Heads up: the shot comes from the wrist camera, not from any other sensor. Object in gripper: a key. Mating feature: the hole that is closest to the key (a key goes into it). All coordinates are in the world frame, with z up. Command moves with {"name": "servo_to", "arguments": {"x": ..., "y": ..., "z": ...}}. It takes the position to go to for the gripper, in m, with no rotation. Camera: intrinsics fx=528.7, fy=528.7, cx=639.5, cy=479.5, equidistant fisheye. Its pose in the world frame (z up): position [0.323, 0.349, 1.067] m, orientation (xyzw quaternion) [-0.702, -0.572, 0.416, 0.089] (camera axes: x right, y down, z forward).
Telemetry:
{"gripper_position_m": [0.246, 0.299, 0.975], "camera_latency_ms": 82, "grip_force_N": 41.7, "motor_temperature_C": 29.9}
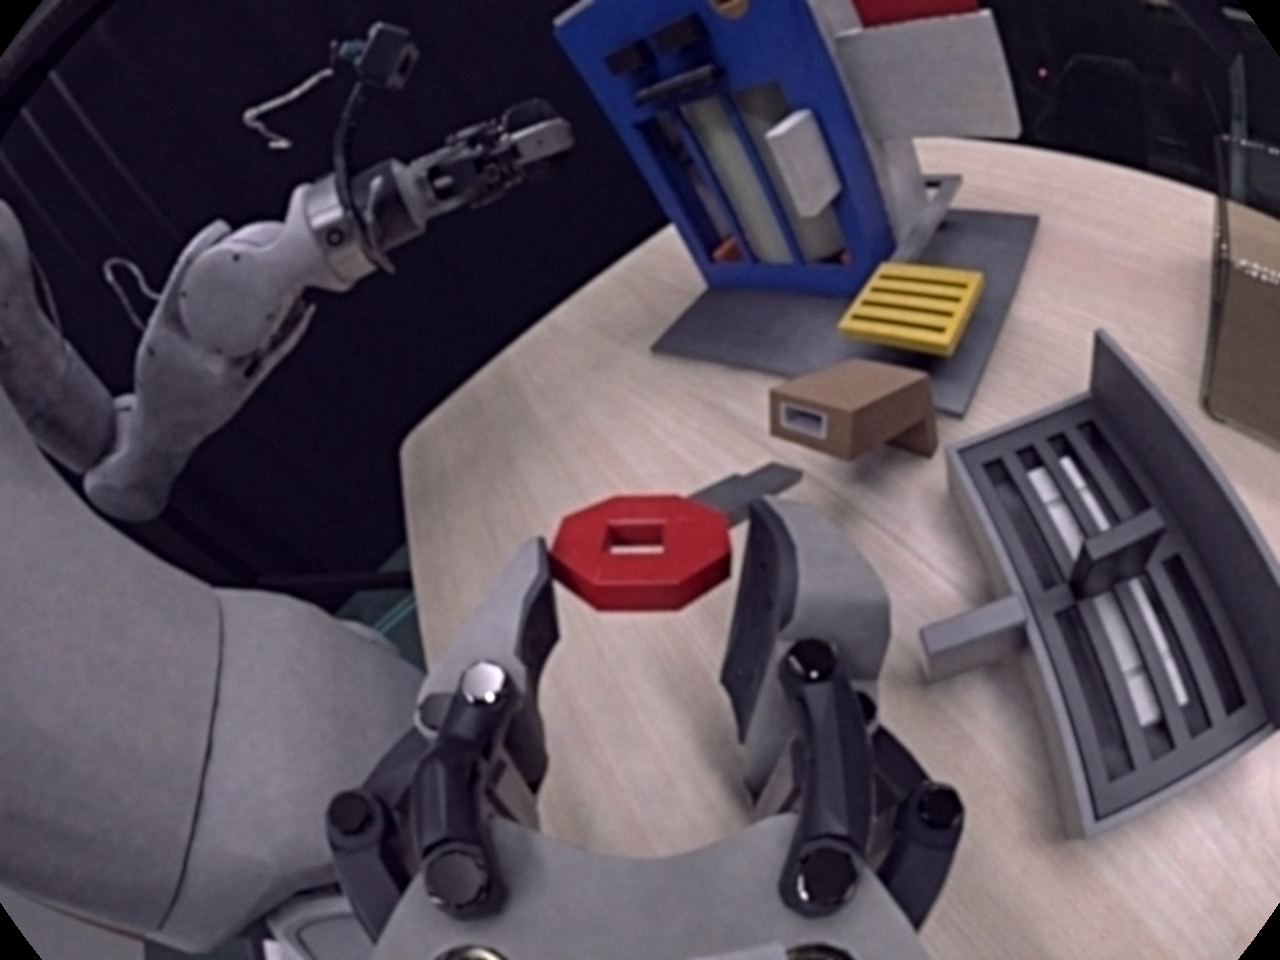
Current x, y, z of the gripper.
[0.246, 0.299, 0.975]
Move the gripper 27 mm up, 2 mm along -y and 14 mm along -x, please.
{"name": "servo_to", "arguments": {"x": 0.232, "y": 0.297, "z": 1.002}}
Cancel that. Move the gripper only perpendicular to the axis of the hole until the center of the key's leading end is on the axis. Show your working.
Now at [0.246, 0.299, 0.975]
Move by [-0.006, 0.004, 0.012]
x: 0.246 - 0.006 = 0.240
y: 0.299 + 0.004 = 0.303
z: 0.975 + 0.012 = 0.987
Answer: {"name": "servo_to", "arguments": {"x": 0.240, "y": 0.303, "z": 0.987}}
